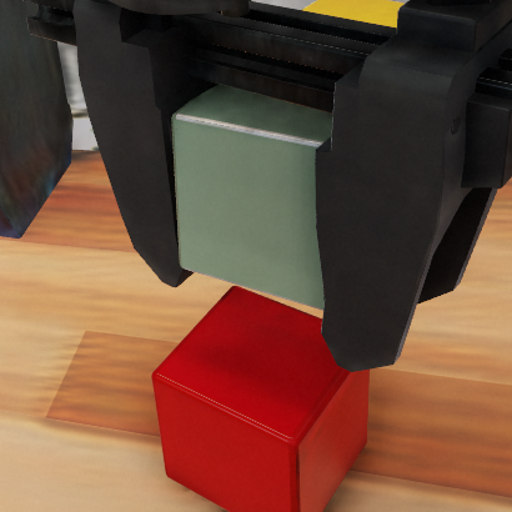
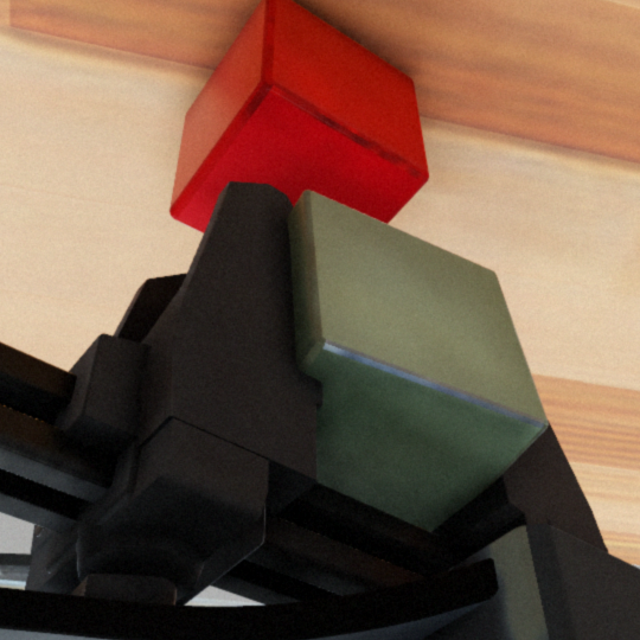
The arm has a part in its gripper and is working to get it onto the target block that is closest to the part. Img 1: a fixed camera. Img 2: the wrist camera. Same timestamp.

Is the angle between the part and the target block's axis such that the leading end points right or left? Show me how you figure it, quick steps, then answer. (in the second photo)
Leading end at (349, 310)
20 mm back along its center line: (363, 416)
If it were straight, that would be at (355, 426)
The difference has a component of 7.8 px right
At about 8.39 px/mm, that's 7.8 / 8.39 = 0.9 mm
Its rear end leans asin(0.9 / 20) = 3° that way, so its leading end points left
Answer: Left
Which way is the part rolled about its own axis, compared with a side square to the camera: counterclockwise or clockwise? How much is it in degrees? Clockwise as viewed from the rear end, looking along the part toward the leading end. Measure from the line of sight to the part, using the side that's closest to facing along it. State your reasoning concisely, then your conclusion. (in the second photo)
Across its leading end, its midline runs from (251, 272) to (438, 345)
Square to the camera, that would run from (242, 324) to (456, 296)
So it's rolled about 35° clockwise
Answer: Clockwise, 35°
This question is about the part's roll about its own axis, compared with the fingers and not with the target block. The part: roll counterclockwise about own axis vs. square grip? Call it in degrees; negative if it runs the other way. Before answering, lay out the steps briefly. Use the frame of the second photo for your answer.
Across its leading end, its midline runs from (251, 272) to (438, 345)
Square in the fingers, that would run from (260, 259) to (428, 355)
So it's rolled about 9° counterclockwise
Answer: 9
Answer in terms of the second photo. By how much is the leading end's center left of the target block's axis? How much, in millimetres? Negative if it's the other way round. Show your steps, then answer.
Leading end at (349, 310), target block at (297, 199)
Gap along the axis ≈ 24.4 mm
Pushed straight on, it lands at (343, 199)
Its miss has a component of 45.9 px right
Scale that way ≈ 6.49 px/mm
Offset = 45.9 / 6.49 = 7.1 mm
Answer: -7.1
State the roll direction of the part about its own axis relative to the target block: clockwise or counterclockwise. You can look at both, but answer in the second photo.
Counterclockwise
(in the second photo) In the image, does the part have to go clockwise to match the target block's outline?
Yes.
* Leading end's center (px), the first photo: (296, 247)
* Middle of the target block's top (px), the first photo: (260, 353)
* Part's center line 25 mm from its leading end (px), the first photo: (299, 112)
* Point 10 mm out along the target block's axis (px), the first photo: (257, 313)
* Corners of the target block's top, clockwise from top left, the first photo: (232, 281), (373, 334), (295, 444), (147, 372)
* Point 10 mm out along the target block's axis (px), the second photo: (297, 241)
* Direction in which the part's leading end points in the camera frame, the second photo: [-0.09, -0.65, 0.76]
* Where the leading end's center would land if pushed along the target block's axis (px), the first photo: (299, 352)
